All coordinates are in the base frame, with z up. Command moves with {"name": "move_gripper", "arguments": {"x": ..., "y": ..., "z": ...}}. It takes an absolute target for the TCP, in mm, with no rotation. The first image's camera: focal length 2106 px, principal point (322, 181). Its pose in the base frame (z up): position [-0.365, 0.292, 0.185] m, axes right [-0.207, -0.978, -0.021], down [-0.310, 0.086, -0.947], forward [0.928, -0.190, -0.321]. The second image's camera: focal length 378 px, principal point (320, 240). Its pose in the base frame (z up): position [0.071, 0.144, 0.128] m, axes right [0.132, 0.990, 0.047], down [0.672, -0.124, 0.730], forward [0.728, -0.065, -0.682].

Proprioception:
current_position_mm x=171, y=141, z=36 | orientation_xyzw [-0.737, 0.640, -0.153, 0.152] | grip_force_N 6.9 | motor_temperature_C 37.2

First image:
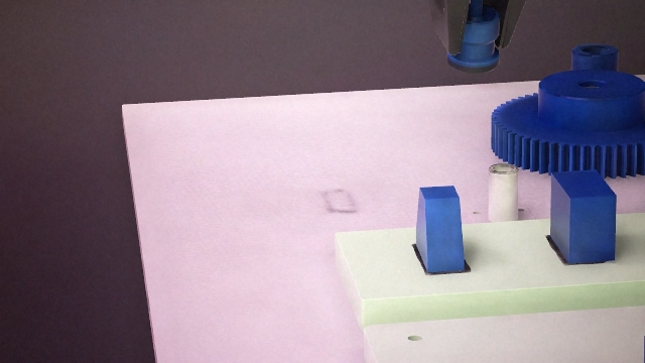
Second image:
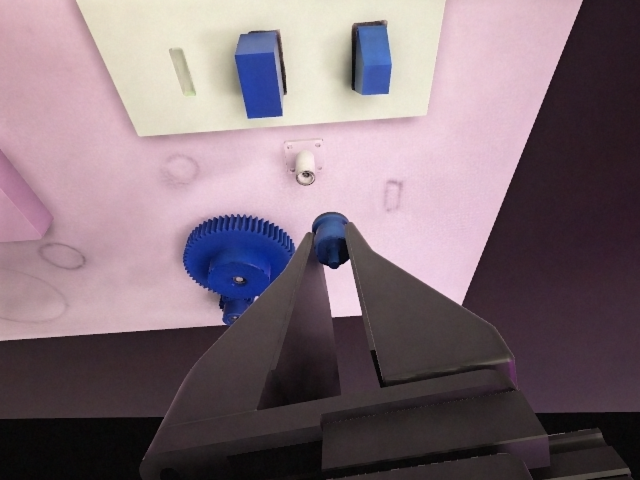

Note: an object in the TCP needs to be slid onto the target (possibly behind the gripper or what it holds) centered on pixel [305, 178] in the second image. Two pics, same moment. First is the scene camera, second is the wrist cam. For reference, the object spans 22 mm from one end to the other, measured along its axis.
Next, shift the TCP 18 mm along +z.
{"name": "move_gripper", "arguments": {"x": 171, "y": 141, "z": 54}}
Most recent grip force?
6.9 N
